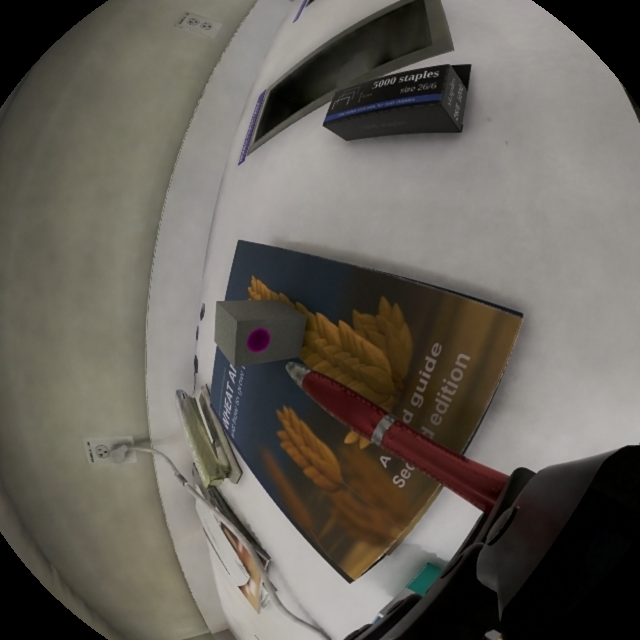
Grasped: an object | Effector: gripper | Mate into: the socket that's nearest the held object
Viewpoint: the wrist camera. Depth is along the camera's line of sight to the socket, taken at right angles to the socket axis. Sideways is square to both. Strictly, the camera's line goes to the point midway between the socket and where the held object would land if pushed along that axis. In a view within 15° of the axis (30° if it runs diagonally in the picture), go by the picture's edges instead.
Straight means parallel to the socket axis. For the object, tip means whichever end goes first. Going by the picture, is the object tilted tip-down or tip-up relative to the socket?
tip-down
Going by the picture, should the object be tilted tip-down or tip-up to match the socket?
tip-up
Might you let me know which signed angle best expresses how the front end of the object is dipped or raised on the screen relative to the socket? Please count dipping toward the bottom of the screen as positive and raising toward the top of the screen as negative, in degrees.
+3.9°
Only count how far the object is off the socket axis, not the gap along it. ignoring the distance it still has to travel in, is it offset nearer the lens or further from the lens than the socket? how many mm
further from the lens, 4 mm
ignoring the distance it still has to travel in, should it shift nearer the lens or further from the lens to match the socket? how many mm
nearer the lens, 4 mm
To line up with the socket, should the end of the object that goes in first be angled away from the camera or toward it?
away
